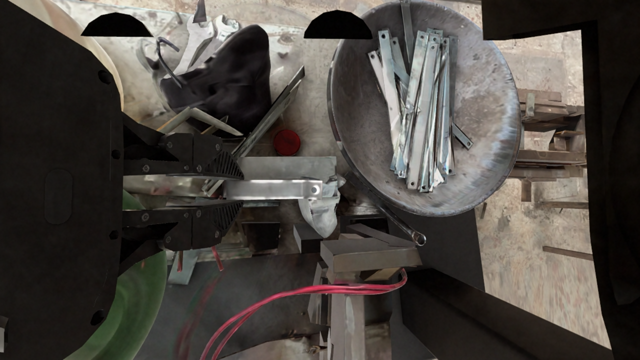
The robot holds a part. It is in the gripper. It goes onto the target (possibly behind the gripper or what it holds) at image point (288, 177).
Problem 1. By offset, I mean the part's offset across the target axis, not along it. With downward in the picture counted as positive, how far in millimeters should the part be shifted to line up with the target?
-12 mm
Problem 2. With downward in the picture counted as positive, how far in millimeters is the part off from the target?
+12 mm
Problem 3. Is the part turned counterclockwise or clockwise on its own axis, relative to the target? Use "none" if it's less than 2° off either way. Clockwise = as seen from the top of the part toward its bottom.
none
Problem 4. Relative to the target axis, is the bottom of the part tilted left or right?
left
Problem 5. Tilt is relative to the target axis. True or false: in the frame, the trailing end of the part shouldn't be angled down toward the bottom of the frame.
True
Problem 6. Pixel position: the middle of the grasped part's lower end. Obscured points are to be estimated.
(271, 186)
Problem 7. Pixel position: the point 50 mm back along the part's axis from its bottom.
(278, 189)
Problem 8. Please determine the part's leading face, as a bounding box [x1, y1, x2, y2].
[229, 178, 308, 194]
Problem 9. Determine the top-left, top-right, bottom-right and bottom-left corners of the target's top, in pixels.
(235, 156), (336, 156), (338, 196), (235, 201)
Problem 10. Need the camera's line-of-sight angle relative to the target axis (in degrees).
6°
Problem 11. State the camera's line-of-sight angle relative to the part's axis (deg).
9°
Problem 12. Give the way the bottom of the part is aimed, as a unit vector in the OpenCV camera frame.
[-0.35, -0.04, 0.94]
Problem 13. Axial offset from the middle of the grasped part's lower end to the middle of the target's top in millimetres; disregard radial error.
Hard to tell from nearly end-on: roughly 0 to 15 mm. A side view would help.
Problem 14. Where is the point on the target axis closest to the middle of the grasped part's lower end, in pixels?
(288, 176)
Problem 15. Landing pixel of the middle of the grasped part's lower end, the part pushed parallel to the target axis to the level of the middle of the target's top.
(271, 186)
